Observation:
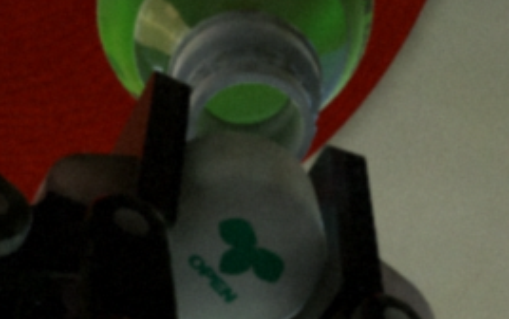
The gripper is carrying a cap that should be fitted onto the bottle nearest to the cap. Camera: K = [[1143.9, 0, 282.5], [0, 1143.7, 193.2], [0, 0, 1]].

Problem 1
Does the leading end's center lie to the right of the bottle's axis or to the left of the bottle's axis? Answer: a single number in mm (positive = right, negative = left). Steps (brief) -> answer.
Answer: Leading end at (227, 208), bottle at (250, 130)
Gap along the axis ≈ 33.5 mm
Pushed straight on, it lands at (219, 115)
Its miss has a component of 28.8 px left
Scale that way ≈ 5.16 px/mm
Offset = 28.8 / 5.16 = 5.6 mm
So: -5.6
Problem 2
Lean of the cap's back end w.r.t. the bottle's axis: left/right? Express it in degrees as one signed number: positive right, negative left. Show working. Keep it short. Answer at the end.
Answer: Leading end at (227, 208)
10 mm back along its center line: (231, 239)
If it were straight, that would be at (229, 242)
The difference has a component of 1.5 px right
At about 6.23 px/mm, that's 1.5 / 6.23 = 0.2 mm
Its back end leans asin(0.2 / 10) = 1° that way, so its leading end points left
So: +1
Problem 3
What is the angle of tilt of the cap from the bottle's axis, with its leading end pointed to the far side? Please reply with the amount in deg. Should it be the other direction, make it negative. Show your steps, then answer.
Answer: If it were straight, the cap would be seen about 33° from end-on
It's seen about 30° from end-on
Its back end leans 33 - 30 = 3° to the near side, so its leading end points to the far side
So: +3
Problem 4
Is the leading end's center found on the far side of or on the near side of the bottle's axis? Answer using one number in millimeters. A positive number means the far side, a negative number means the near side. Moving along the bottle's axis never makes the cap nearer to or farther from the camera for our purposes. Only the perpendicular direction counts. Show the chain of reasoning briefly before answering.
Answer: Leading end at (227, 208), bottle at (250, 130)
Gap along the axis ≈ 33.5 mm
Pushed straight on, it lands at (219, 115)
Its miss has a component of 18.4 px to the near side
Scale that way ≈ 4.54 px/mm
Offset = 18.4 / 4.54 = 4.1 mm
So: -4.1
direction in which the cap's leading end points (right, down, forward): [-0.10, -0.48, 0.87]
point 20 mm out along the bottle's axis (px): (256, 184)
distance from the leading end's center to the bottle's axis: 6.9 mm
